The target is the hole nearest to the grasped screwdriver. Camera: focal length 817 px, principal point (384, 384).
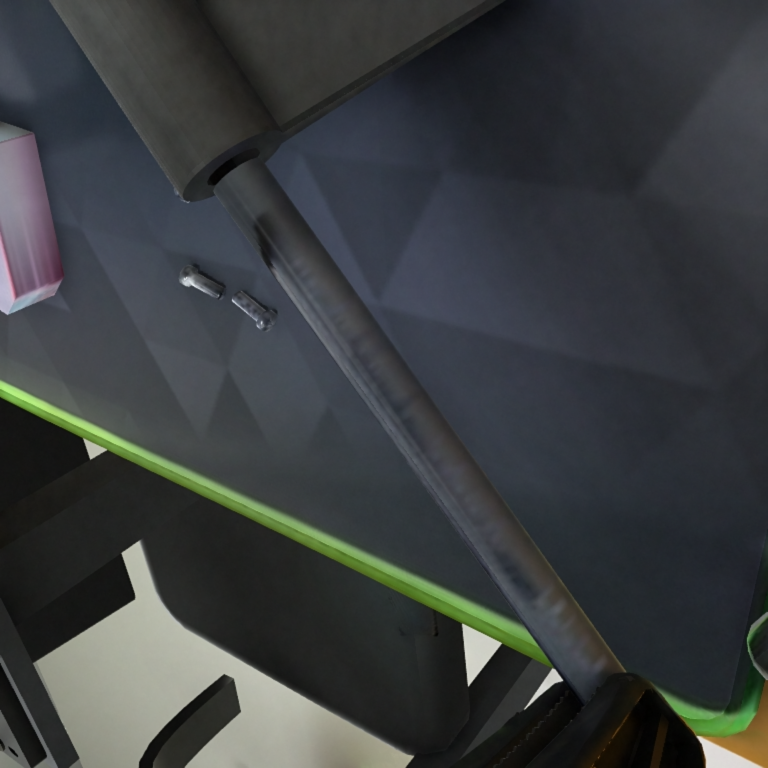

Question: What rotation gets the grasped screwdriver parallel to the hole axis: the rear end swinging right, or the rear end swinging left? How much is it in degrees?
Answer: Left, 2°
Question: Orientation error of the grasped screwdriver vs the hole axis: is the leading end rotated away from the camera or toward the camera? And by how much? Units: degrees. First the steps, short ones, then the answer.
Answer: Leading end at (237, 175)
50 mm back along its center line: (472, 504)
If it were straight, that would be at (461, 512)
The difference has a component of 0.7 px away from the camera
At about 1.78 px/mm, that's 0.7 / 1.78 = 0.4 mm
Its rear end leans asin(0.4 / 50) = 0° that way
Final answer: 0°
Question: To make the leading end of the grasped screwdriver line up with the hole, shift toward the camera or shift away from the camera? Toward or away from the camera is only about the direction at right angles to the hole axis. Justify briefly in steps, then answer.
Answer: Leading end at (237, 175), hole at (233, 167)
Gap along the axis ≈ 2.4 mm
Pushed straight in, it lands at (226, 159)
Its miss has a component of 10.8 px toward the camera
Scale that way ≈ 2.31 px/mm
Offset = 10.8 / 2.31 = 4.7 mm
Final answer: Away
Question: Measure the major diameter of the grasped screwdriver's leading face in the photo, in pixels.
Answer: 58 px
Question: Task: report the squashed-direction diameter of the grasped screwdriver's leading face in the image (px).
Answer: 15 px
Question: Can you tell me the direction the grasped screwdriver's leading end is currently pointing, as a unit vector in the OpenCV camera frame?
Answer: [-0.58, -0.81, -0.05]
